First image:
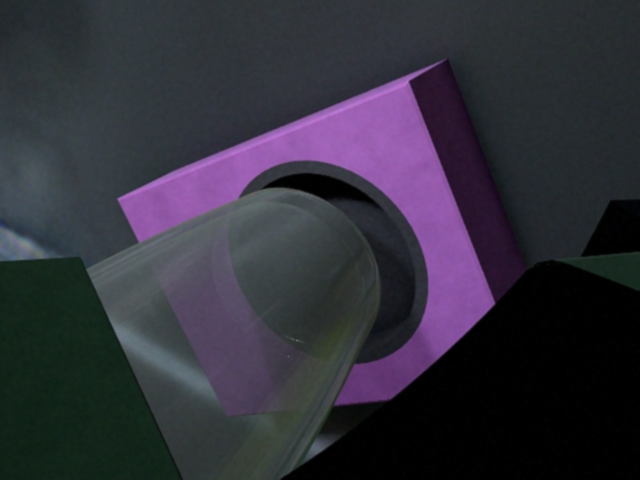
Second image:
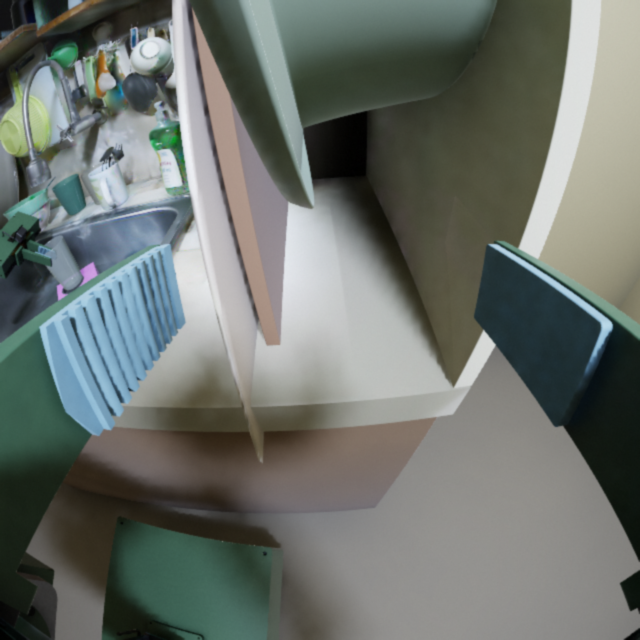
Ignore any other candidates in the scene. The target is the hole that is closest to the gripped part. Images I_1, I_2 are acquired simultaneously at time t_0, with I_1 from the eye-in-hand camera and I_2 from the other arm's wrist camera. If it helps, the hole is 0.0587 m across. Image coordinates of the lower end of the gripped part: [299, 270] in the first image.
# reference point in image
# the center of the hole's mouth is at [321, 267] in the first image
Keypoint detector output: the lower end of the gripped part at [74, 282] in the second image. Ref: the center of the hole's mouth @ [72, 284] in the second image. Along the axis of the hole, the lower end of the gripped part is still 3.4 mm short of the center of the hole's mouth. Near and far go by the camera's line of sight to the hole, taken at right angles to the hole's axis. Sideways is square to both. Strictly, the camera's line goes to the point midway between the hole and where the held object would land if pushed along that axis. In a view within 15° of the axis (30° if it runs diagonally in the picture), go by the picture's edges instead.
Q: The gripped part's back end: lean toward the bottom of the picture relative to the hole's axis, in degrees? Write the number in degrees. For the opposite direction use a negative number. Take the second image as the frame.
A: 2

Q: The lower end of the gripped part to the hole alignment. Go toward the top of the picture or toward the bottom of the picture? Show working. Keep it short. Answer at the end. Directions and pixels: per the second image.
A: Leading end at [74, 282], hole at [72, 284]
Gap along the axis ≈ 3.4 mm
Pushed straight in, it lands at [74, 283]
Its miss has a component of 2.0 px toward the top of the picture
Scale that way ≈ 0.41 px/mm
Offset = 2.0 / 0.41 = 4.9 mm
=> Down

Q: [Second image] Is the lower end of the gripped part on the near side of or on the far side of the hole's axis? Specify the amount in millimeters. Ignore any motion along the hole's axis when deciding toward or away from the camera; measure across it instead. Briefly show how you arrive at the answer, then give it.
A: The second image: leading end at [74, 282], hole at [72, 284]
The first image: leading end at [299, 270], hole at [321, 267]
Let g be the gap along the axis, d the offset away from the second image's camera, and s the offset downward in the second image
s ≈ -5.0 mm
In the second image it looks 1.9 mm out along the axis: 0.91 g + 0.42 d = 1.9
In the first image it looks -3.9 mm across the axis (down is positive): 0.97 d + 0.23 s = -3.9
Solving: g = 3.4 mm, d = -2.8 mm
=> Near side, 2.8 mm

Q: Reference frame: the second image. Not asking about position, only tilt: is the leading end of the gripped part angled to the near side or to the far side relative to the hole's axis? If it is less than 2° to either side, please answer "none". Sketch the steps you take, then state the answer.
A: If it were straight, the gripped part would be seen about 65° from end-on
It's seen about 66° from end-on
Its back end leans 66 - 65 = 1° to the far side, so its leading end points to the near side
=> none
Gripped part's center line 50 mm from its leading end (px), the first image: [204, 361]
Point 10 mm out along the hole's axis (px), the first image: [305, 282]
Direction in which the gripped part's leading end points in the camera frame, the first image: [0.43, -0.39, 0.81]
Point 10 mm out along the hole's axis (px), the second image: [70, 281]
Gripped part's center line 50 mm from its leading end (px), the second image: [63, 266]
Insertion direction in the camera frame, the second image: [0.05, 0.67, 0.74]
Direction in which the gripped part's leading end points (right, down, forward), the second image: [0.08, 0.66, 0.75]
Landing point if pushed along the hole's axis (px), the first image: [304, 265]
